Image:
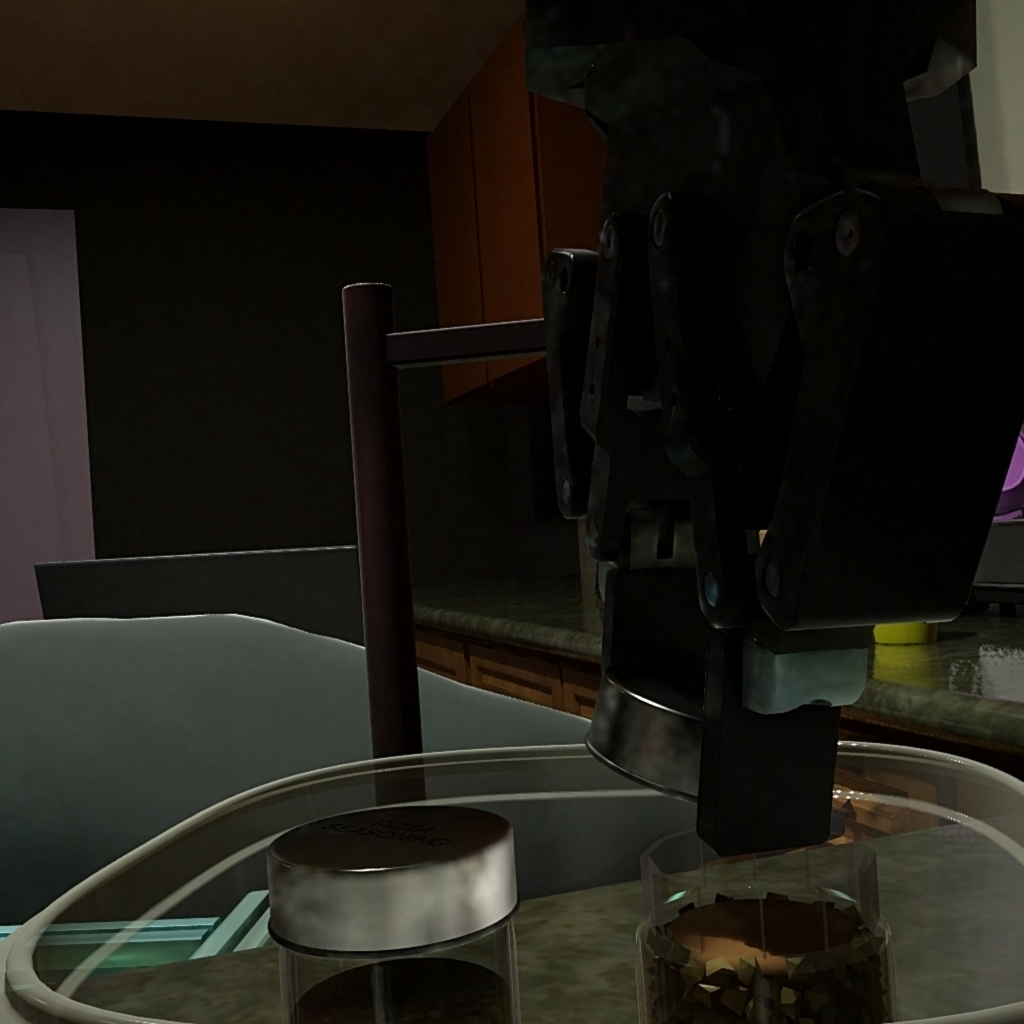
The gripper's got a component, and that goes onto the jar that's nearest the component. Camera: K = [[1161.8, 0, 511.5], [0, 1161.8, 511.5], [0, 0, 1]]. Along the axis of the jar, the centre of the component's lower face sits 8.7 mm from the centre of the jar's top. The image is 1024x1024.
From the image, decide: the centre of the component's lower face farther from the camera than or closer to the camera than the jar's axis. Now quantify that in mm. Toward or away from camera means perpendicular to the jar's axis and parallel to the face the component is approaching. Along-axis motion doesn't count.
22.9 mm farther
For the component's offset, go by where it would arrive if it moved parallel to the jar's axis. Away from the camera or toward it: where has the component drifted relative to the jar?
Away from it
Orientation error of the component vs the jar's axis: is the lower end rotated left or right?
Left
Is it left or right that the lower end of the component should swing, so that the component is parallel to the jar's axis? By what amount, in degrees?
17° right
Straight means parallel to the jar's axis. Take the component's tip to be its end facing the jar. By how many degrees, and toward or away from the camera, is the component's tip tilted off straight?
4 degrees, away from the camera.
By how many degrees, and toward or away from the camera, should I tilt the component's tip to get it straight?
4 degrees, toward the camera.
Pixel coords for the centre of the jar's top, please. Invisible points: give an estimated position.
(755, 852)
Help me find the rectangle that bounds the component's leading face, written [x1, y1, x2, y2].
[583, 728, 823, 822]
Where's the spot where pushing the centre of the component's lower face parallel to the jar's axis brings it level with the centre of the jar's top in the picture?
(704, 818)
